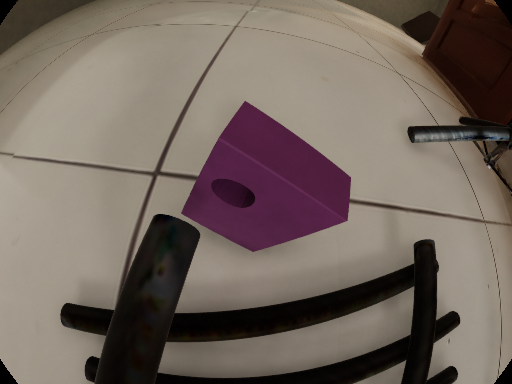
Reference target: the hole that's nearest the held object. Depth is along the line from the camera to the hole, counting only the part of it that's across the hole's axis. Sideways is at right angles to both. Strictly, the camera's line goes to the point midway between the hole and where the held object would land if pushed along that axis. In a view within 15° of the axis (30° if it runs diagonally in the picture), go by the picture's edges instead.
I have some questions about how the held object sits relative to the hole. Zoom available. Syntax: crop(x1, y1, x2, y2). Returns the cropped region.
crop(20, 74, 330, 384)
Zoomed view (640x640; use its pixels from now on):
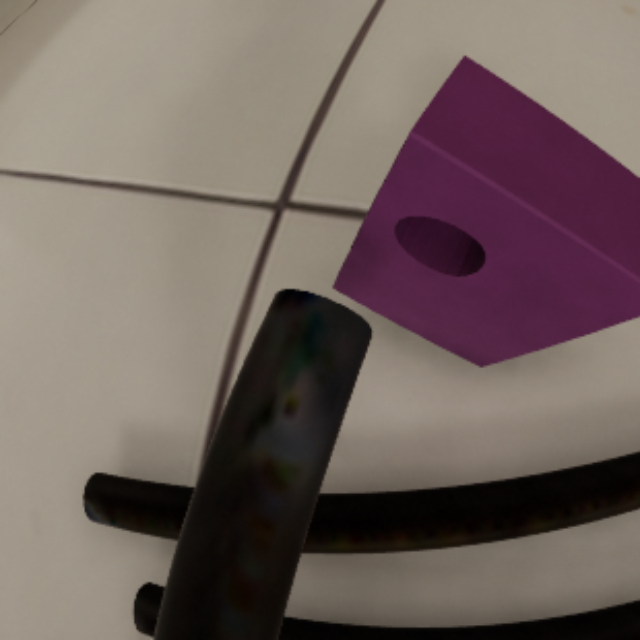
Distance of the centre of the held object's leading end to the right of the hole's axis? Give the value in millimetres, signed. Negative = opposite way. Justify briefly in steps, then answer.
Leading end at (325, 319), hole at (440, 248)
Gap along the axis ≈ 22.5 mm
Pushed straight in, it lands at (382, 215)
Its miss has a component of 66.5 px to the left
Scale that way ≈ 5.32 px/mm
Offset = 66.5 / 5.32 = 12.5 mm
Final answer: -12.5
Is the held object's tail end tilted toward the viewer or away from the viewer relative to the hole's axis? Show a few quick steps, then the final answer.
If it were straight, the held object would be seen about 76° from end-on
It's seen about 69° from end-on
Its tail end leans 76 - 69 = 7° toward the viewer, so its leading end points away from the viewer
Final answer: toward
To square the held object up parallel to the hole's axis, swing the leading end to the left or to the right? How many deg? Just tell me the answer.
right, 5 degrees
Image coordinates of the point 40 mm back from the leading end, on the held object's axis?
(241, 553)
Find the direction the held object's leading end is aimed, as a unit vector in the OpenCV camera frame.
[0.20, -0.77, 0.60]
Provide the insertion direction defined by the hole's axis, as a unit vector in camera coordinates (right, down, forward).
[0.32, -0.78, 0.53]
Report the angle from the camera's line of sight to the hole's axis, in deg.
61 degrees
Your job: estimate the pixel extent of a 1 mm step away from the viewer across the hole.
2.6
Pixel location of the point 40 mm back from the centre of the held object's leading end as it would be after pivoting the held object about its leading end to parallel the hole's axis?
(222, 537)
